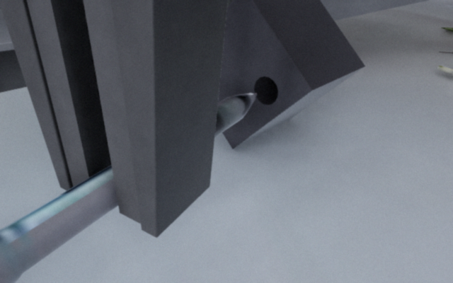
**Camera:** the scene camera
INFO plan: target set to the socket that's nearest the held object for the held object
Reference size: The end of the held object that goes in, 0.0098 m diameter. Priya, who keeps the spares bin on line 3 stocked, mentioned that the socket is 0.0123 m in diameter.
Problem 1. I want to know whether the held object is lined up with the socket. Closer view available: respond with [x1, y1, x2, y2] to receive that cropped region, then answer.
[180, 30, 310, 160]
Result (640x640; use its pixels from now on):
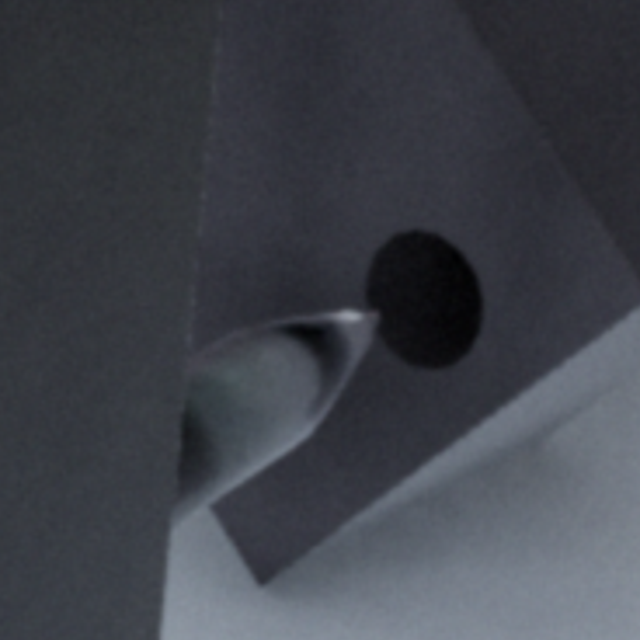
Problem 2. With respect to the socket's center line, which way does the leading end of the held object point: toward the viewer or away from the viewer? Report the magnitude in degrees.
away, 8°
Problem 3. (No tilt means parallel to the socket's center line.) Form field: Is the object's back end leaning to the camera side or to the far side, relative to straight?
The back end leans 8° to the camera side.
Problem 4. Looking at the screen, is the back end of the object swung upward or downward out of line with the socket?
downward
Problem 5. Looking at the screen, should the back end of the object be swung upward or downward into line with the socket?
upward
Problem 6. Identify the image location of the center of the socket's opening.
[423, 300]
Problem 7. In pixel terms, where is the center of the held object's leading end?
[375, 317]
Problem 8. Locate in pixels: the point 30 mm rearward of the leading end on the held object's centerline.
[187, 438]
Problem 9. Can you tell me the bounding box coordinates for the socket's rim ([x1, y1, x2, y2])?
[366, 231, 482, 368]
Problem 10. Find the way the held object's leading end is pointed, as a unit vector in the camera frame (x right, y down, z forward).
[0.51, -0.39, 0.76]
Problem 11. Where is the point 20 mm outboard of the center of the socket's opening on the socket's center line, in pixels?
[279, 356]
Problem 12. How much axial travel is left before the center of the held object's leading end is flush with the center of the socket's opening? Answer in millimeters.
7.3 mm
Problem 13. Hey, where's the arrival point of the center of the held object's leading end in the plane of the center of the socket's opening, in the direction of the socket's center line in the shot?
[425, 298]
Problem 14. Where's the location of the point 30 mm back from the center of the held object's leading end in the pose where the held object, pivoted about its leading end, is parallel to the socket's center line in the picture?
[132, 411]
